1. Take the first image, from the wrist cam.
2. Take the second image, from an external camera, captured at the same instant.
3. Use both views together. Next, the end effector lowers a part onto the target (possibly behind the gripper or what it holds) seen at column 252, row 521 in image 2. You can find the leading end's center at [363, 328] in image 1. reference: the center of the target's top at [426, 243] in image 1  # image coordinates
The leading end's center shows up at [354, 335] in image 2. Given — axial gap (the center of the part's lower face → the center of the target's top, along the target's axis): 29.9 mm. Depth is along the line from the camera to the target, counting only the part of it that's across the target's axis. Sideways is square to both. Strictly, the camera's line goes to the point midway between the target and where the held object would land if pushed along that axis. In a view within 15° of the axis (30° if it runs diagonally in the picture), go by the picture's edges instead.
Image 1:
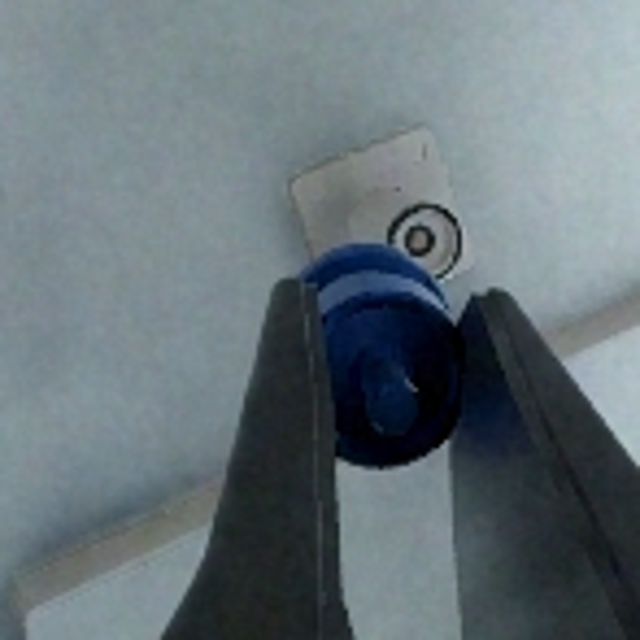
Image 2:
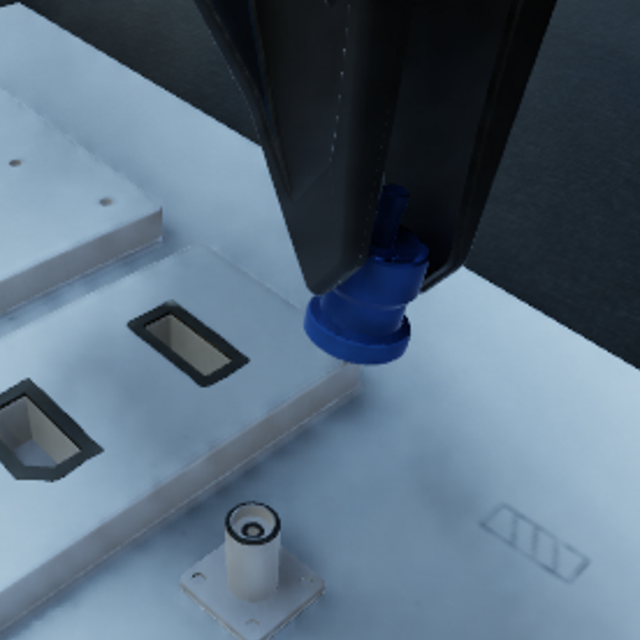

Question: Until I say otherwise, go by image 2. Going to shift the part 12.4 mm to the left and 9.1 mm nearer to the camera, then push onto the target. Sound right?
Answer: Not yet. Tilt the part's tail end 7° to the left and 7° nearer to the camera, pivoting on its leading end. Then make that move, and slide it straight on.
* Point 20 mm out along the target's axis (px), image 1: [492, 276]
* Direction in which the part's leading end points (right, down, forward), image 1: [-0.13, 0.00, 0.99]
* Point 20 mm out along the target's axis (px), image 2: [255, 426]
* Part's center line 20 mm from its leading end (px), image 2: [391, 205]
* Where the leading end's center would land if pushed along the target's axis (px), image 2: [336, 483]
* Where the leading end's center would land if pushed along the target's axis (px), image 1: [283, 269]

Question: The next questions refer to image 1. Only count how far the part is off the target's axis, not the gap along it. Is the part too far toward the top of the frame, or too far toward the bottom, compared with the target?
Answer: Too far toward the bottom

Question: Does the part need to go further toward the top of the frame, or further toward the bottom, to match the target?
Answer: Further toward the top

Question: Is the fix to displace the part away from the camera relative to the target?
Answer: Yes

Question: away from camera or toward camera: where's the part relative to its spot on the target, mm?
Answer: toward camera, 12.0 mm
